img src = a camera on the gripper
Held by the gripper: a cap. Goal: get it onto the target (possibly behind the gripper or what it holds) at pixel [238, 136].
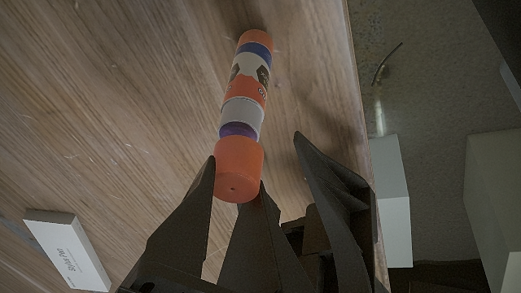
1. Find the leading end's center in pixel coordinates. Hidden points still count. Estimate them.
(239, 152)

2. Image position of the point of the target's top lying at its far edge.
(235, 150)

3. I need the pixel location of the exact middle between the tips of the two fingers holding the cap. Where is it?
(232, 176)

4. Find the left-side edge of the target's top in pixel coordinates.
(216, 131)

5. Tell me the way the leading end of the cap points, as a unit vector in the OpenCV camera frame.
[0.09, -0.73, 0.68]

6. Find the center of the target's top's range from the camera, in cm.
23.4 cm

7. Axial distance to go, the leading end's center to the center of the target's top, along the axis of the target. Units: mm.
17.8 mm

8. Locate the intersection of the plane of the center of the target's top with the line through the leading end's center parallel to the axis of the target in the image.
(243, 129)

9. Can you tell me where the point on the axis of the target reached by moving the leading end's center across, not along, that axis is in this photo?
(233, 158)

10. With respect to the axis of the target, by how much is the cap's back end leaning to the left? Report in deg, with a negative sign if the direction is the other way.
-1

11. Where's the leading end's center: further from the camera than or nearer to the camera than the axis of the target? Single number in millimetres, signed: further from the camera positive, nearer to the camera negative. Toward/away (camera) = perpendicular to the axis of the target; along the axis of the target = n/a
-5.7

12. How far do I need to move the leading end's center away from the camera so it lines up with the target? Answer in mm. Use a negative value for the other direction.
5.7

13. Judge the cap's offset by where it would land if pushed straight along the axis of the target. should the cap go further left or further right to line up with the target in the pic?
further left

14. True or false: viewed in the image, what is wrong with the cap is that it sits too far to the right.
True
